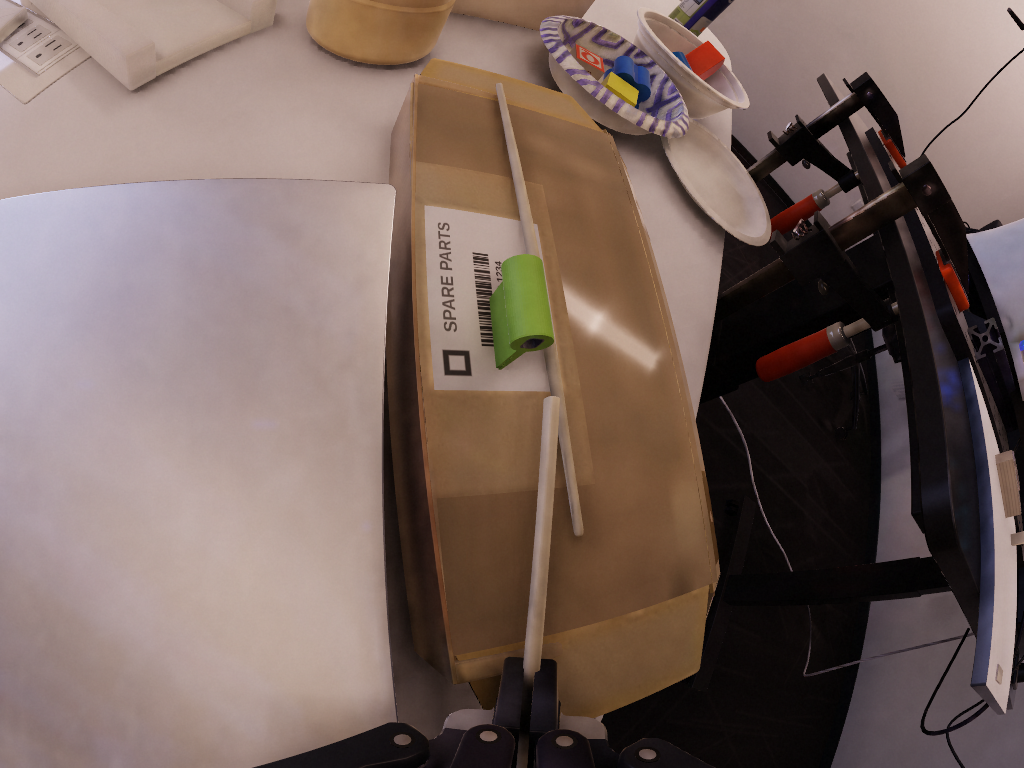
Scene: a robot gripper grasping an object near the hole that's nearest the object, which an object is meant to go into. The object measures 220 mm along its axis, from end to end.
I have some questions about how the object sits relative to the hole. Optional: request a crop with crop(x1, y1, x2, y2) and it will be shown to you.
crop(460, 300, 660, 500)
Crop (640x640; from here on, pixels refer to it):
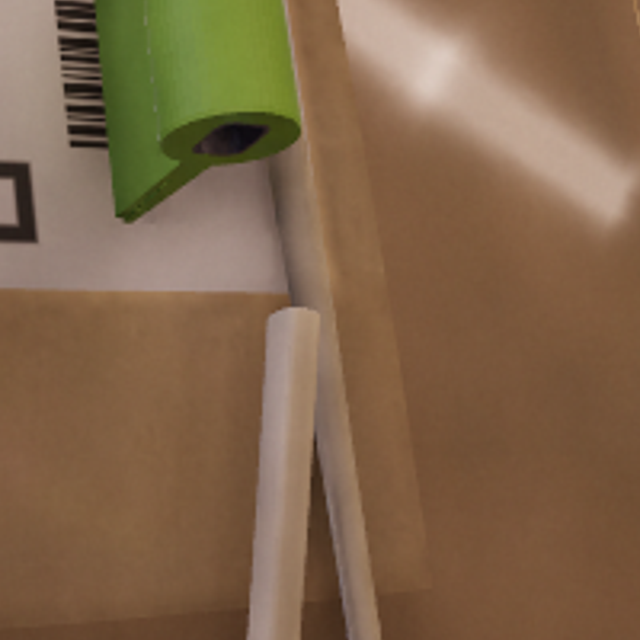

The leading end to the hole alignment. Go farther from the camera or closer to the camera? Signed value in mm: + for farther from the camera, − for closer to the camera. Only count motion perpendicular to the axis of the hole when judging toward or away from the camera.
-2.9

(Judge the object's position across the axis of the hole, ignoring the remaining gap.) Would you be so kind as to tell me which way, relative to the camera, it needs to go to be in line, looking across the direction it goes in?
Toward the camera

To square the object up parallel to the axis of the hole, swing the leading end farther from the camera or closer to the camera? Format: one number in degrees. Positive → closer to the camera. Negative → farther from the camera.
-1

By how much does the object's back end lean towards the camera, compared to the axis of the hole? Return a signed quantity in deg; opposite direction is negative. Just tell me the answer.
-1

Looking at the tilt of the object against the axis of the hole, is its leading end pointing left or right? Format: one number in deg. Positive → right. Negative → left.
10

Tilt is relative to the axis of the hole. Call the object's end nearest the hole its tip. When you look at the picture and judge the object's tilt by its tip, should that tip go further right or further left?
The tip should go further left.
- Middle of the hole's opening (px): (231, 139)
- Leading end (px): (293, 313)
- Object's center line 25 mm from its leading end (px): (278, 580)
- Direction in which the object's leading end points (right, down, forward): [0.07, -0.96, 0.26]
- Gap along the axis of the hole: 17.0 mm
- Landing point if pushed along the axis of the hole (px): (271, 145)
